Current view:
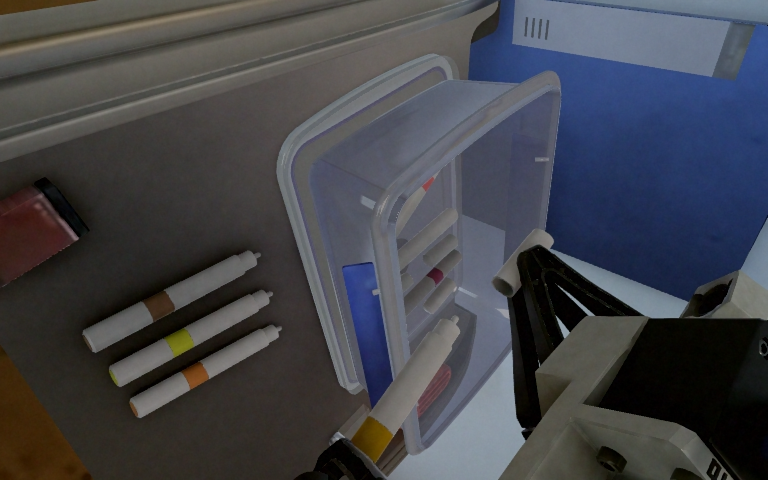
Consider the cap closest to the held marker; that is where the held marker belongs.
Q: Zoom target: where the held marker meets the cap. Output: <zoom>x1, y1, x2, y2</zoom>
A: <zoom>350, 220, 520, 390</zoom>
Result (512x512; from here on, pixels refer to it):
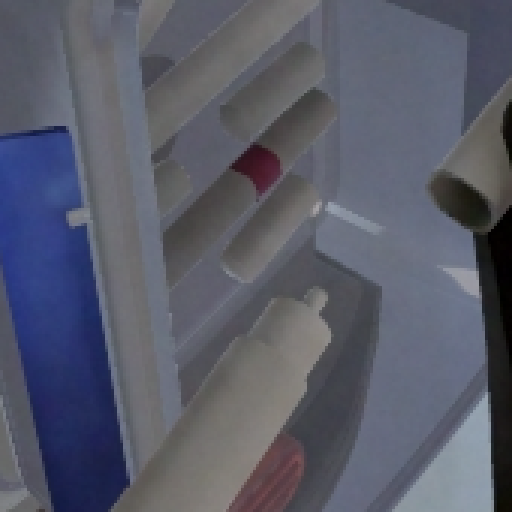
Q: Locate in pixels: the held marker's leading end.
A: (322, 290)
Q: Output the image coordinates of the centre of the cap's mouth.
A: (460, 201)
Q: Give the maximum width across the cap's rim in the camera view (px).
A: 71 px
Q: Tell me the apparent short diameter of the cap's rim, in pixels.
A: 34 px
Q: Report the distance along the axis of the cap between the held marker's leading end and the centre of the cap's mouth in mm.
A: 28.2 mm
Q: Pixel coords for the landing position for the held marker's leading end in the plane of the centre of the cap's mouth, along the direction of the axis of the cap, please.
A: (426, 164)
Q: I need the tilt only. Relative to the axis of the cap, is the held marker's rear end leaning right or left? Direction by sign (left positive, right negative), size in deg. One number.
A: -4.3
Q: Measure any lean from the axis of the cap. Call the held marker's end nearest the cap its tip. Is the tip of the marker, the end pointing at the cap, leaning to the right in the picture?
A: No
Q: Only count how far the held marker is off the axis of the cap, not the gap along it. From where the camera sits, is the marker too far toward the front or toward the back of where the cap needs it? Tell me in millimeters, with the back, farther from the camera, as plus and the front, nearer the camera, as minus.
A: -2.4 mm
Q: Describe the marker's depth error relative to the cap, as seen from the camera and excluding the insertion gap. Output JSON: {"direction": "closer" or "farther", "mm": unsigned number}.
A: {"direction": "closer", "mm": 2.4}
